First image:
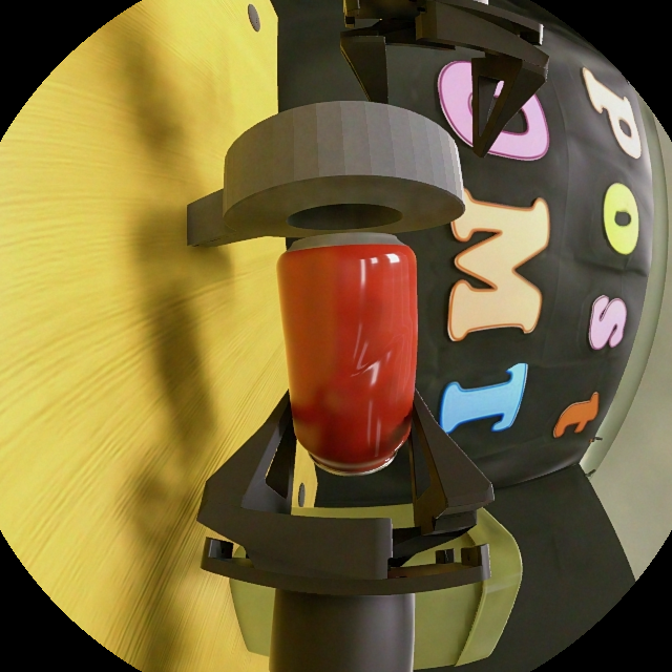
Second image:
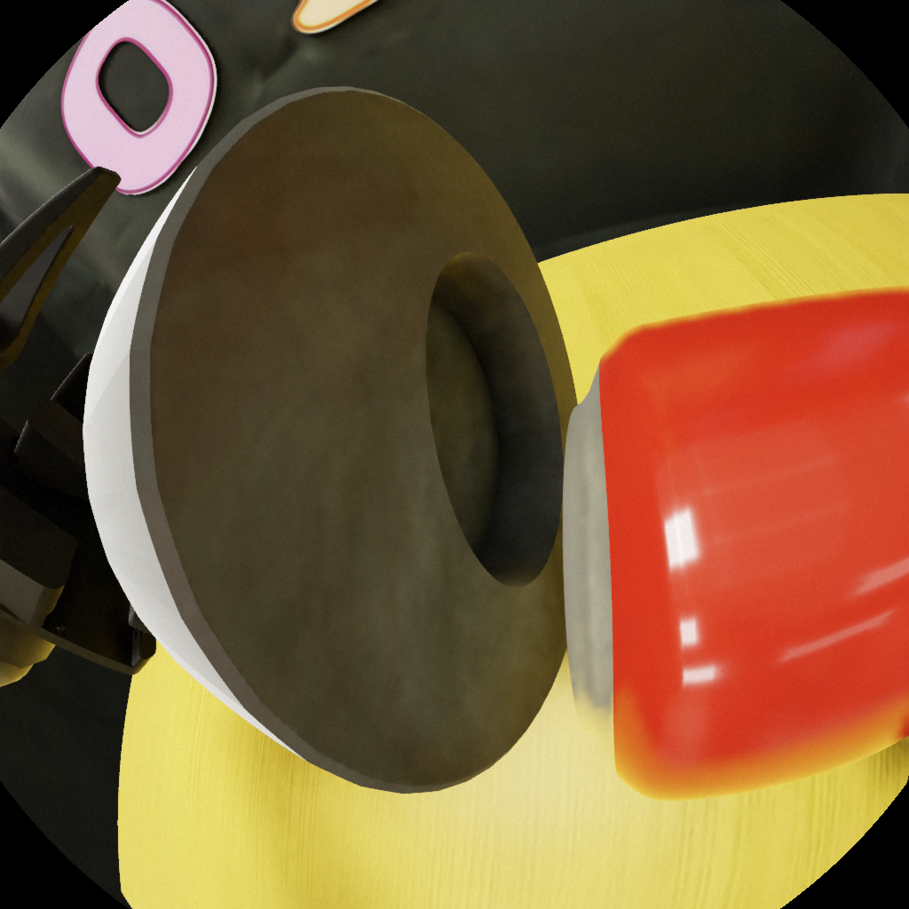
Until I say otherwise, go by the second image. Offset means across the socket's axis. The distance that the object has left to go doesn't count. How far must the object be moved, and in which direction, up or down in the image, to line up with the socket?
28 mm up
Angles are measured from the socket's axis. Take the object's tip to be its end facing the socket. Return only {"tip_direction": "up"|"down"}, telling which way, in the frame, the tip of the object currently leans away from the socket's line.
{"tip_direction": "down"}
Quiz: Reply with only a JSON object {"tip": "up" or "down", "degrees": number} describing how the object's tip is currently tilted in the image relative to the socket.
{"tip": "down", "degrees": 2.3}
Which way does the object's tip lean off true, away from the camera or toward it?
Toward
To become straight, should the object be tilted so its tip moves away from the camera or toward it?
It should be tilted so its tip moves away from the camera.
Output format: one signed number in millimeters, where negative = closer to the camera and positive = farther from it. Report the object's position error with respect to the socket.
-18
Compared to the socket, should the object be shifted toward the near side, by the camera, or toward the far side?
Toward the far side, 18 mm.
